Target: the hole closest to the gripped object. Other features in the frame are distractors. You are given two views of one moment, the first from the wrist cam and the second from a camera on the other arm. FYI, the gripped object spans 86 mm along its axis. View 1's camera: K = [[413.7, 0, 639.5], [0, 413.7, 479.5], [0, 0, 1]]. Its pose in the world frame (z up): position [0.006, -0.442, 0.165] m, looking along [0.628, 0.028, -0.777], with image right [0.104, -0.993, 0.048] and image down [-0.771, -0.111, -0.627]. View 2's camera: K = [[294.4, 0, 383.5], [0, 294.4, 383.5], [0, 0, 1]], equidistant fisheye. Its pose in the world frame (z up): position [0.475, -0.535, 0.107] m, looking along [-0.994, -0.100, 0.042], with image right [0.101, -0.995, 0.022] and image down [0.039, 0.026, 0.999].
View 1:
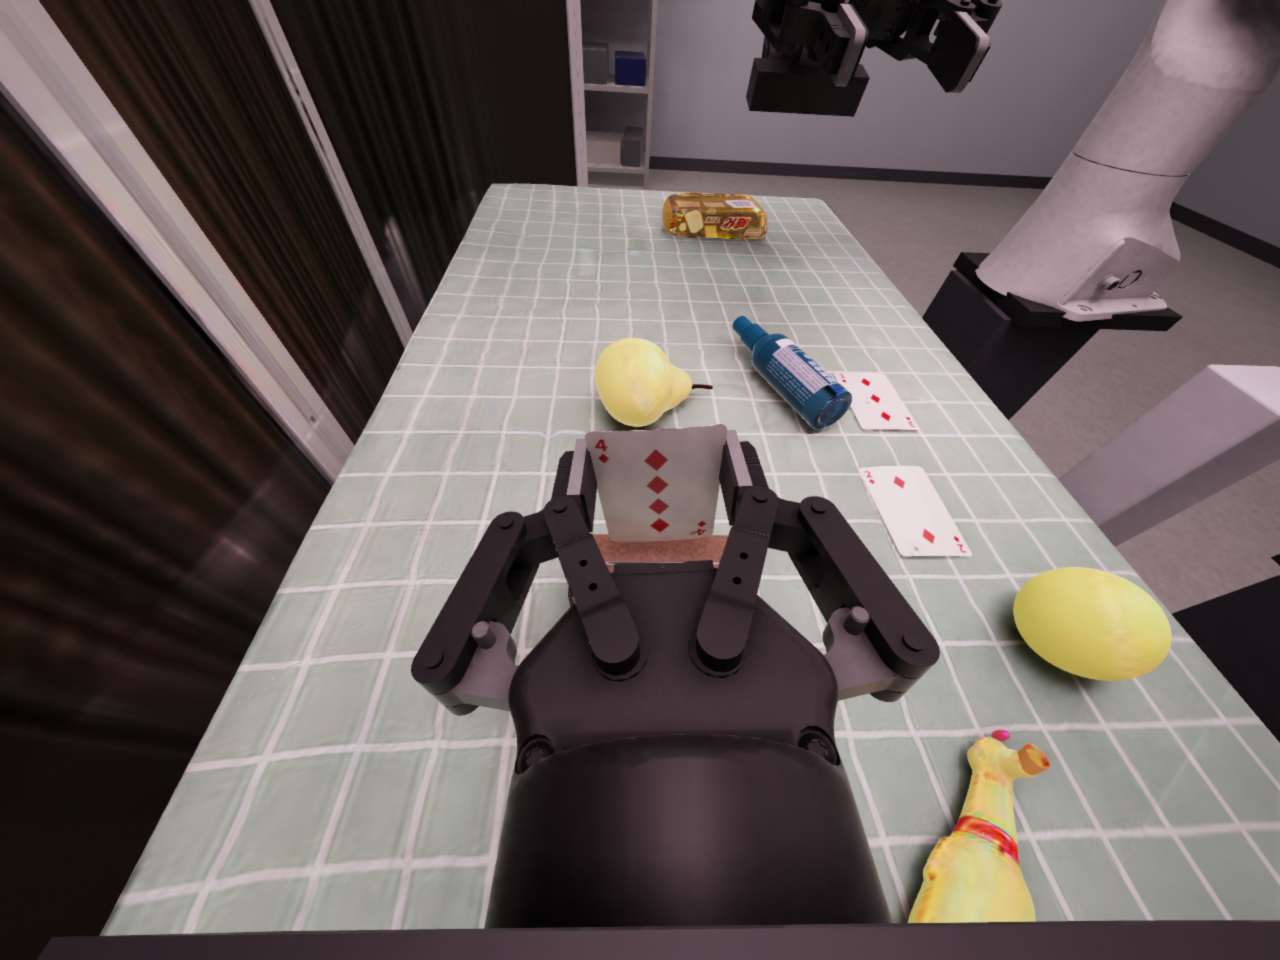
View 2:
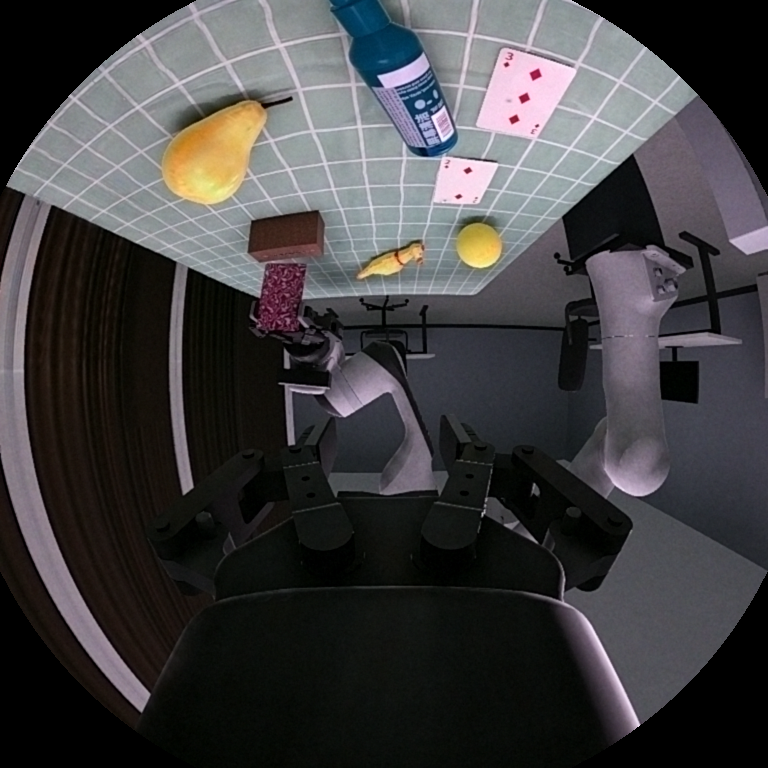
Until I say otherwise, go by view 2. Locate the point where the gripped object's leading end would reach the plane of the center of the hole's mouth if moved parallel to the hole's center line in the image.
(286, 251)

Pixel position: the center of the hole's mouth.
(288, 253)

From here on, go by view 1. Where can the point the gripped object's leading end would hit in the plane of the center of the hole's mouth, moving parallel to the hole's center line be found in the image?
(658, 553)

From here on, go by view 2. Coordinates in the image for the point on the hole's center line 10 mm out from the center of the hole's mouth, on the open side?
(288, 260)

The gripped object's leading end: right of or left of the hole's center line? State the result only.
Left

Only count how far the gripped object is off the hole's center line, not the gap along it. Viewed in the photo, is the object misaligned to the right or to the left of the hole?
Left

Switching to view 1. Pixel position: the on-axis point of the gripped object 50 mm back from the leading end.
(658, 485)

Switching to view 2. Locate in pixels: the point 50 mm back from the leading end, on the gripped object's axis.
(280, 300)

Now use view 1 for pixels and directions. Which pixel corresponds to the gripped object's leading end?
(661, 539)

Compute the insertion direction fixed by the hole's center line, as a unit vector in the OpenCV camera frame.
[-0.05, 0.63, 0.78]

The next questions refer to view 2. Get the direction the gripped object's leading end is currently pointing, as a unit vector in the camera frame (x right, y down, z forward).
[0.09, -0.99, -0.06]

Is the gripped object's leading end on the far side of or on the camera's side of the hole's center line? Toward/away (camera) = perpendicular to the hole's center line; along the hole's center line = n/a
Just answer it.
Camera's side

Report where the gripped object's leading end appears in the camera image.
(286, 262)

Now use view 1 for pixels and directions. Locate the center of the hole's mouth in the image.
(659, 564)

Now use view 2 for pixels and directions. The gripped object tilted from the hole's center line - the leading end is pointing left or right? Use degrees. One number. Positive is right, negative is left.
+6

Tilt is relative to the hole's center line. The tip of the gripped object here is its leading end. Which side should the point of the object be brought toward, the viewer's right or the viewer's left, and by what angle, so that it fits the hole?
The viewer's left, 6°

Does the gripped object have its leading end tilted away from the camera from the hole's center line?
No

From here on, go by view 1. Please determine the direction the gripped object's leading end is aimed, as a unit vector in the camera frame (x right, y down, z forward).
[0.07, 0.61, 0.79]
